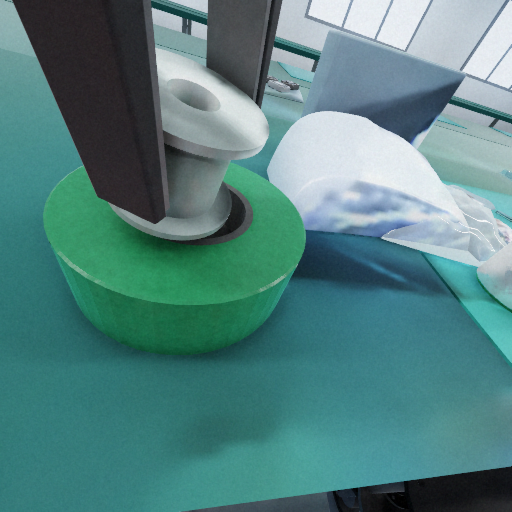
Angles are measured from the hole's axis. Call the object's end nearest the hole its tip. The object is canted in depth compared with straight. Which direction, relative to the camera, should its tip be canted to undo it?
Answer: Toward the camera

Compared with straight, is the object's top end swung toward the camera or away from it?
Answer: The top end is swung toward the camera.

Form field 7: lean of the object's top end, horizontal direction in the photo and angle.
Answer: Right, 9°

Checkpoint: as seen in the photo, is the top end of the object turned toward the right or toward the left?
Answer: right

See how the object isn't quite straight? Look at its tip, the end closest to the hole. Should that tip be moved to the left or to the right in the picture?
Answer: Right

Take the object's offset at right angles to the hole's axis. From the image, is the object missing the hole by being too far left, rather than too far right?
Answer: Yes

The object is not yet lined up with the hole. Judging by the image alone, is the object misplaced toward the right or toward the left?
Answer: Toward the left

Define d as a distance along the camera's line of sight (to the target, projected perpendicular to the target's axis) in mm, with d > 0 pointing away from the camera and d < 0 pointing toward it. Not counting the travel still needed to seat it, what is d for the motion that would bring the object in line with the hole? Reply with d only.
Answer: 9.2

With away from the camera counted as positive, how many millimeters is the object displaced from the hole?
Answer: -9.2 mm
